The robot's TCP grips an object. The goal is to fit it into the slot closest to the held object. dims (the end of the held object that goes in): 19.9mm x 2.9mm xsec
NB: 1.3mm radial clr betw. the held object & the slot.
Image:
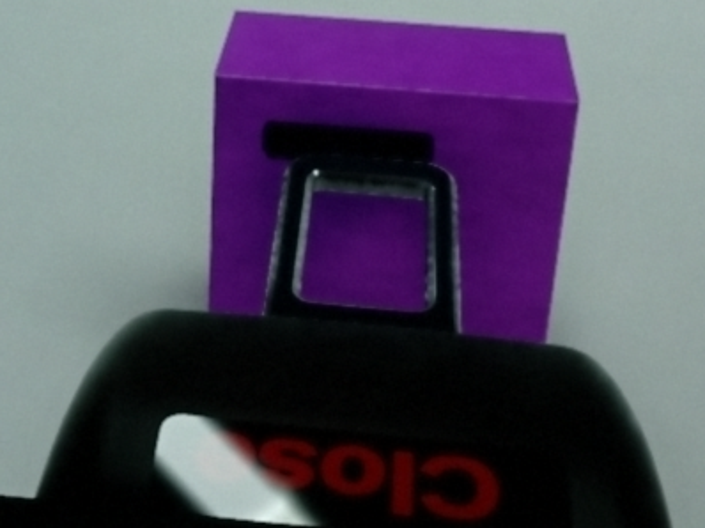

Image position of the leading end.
(371, 165)

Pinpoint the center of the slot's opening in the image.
(347, 145)

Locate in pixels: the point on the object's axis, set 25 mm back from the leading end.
(362, 296)

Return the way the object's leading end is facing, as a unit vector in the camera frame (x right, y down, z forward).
[0.11, -0.51, 0.85]

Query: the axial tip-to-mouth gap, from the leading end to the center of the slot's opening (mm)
18.2

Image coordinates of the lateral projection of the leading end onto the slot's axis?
(340, 213)

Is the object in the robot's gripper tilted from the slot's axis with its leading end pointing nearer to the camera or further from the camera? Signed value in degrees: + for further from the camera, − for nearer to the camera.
-6

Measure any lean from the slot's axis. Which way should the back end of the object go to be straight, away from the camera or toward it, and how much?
Toward the camera, 6 degrees.

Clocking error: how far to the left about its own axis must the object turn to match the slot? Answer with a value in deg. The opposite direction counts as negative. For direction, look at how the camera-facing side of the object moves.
1

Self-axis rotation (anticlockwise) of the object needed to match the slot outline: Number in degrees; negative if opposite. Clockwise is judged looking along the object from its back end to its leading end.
1

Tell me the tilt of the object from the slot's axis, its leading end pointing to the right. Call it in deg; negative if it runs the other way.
-1

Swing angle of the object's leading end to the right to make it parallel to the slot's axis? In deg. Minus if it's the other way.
1

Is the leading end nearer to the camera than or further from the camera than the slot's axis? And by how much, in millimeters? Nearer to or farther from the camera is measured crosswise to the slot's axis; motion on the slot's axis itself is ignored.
6.8 mm nearer

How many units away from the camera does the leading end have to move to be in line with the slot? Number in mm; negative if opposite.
6.8
